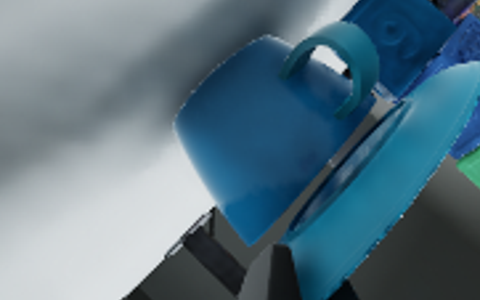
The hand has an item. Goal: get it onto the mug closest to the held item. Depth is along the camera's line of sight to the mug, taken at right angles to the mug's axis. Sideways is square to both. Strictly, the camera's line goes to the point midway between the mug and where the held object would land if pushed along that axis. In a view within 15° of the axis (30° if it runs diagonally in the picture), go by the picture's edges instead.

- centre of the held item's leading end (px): (348, 161)
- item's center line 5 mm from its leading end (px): (360, 172)
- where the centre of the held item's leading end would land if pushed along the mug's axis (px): (336, 149)
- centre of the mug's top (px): (317, 167)
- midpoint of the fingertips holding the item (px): (283, 256)
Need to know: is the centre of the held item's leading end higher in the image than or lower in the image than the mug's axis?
higher
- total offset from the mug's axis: 15.2 mm
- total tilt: 1 degree
